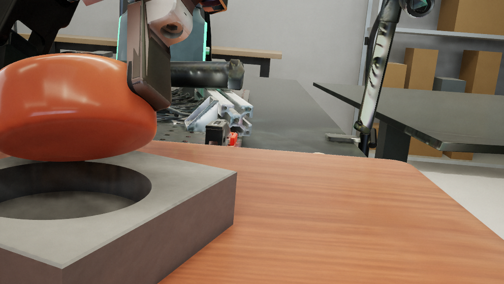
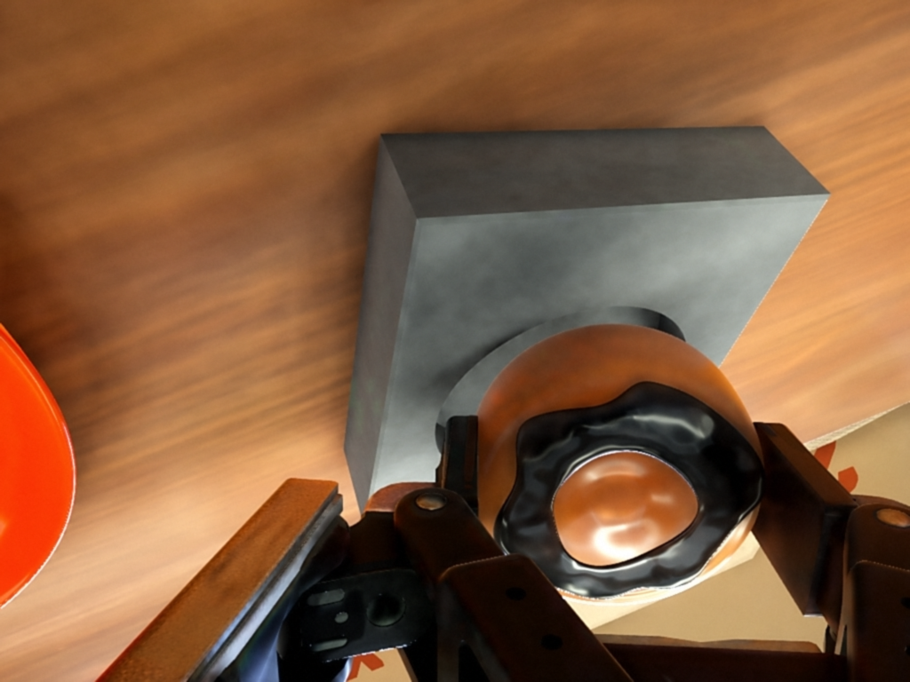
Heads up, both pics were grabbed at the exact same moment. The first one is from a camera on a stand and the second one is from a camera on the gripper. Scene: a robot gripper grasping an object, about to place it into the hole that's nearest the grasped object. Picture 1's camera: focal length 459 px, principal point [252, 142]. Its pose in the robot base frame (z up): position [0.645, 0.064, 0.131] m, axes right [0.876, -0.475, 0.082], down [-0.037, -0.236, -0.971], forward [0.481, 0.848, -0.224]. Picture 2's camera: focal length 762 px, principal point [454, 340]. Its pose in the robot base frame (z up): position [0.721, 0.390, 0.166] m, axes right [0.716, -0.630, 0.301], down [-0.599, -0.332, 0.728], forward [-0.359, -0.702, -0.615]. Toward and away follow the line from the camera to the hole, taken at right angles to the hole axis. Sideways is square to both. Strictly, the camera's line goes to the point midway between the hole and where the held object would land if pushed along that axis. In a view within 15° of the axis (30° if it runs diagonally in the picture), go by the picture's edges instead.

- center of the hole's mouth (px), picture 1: [62, 185]
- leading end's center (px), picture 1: [77, 143]
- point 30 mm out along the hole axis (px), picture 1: [62, 105]
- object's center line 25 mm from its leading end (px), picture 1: [74, 81]
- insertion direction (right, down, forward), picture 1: [-0.08, 0.97, 0.22]
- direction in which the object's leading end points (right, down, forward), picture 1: [0.15, 0.96, -0.25]
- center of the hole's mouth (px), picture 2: [563, 401]
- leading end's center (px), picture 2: [603, 436]
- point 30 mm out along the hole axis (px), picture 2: [616, 507]
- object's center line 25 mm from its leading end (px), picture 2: [619, 507]
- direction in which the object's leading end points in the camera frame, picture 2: [0.04, -0.44, 0.90]
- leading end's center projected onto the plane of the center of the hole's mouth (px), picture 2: [576, 384]
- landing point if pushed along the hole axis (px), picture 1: [78, 182]
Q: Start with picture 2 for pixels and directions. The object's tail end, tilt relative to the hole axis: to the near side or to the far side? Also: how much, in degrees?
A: near side, 30 degrees
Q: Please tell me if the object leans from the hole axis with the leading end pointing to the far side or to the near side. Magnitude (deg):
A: far side, 30 degrees
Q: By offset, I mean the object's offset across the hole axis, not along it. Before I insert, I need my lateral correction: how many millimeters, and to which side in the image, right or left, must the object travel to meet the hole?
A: 5 mm, left
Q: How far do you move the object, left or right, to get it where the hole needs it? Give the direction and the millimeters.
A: 5 mm left
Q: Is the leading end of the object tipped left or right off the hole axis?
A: right
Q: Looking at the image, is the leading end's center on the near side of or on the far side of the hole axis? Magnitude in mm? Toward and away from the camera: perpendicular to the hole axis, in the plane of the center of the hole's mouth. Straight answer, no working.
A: near side, 4 mm
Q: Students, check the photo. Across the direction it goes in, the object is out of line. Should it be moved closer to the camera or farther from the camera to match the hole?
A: Farther
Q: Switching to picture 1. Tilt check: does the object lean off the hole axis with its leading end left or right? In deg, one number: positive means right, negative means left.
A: 2
